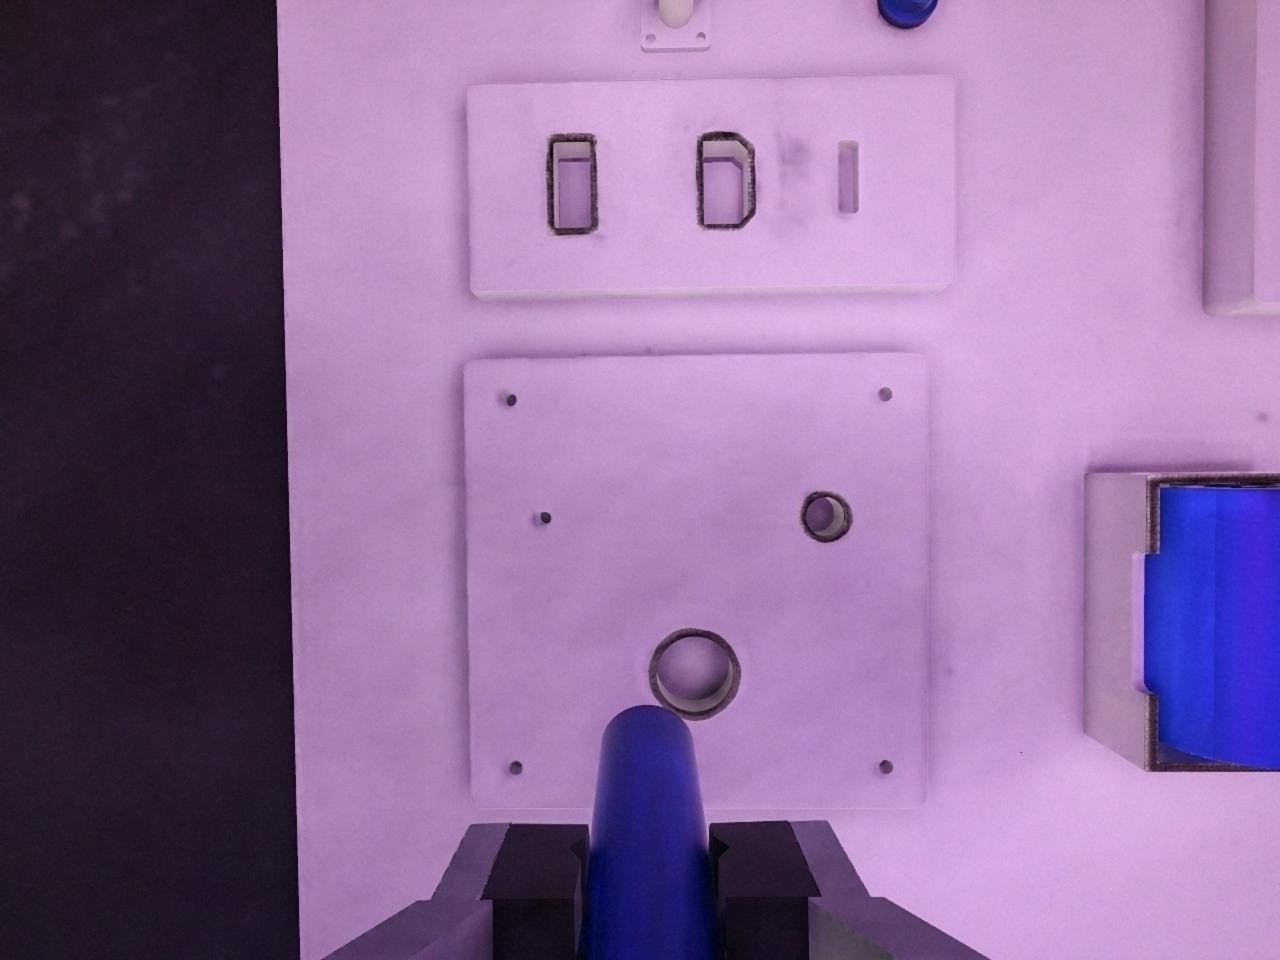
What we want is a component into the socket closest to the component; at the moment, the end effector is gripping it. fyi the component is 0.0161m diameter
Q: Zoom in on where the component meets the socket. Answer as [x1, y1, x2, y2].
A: [430, 500, 890, 960]
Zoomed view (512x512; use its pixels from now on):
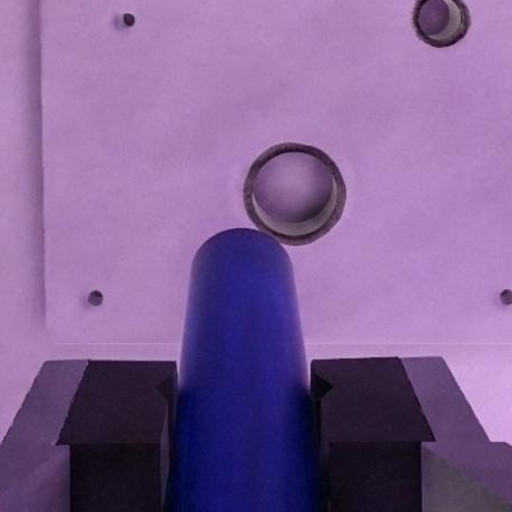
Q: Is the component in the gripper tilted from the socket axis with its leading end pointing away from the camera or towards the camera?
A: towards
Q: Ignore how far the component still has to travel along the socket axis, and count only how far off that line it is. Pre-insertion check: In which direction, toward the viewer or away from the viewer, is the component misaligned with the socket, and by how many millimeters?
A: Toward the viewer, 3.5 mm
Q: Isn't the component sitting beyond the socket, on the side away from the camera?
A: No
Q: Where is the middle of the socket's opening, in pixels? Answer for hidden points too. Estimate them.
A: (294, 194)
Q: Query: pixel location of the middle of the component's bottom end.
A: (242, 274)
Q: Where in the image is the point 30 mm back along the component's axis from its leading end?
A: (243, 425)
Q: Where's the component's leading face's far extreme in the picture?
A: (247, 322)
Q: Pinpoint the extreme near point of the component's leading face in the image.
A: (236, 226)
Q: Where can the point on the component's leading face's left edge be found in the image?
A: (190, 279)
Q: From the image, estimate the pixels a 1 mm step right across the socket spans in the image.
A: 4.6
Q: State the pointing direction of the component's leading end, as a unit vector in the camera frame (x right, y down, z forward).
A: [0.01, -0.15, 0.99]
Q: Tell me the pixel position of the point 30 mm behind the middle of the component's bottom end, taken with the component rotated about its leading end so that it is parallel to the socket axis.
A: (240, 394)
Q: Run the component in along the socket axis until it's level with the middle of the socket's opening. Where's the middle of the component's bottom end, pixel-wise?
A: (243, 183)
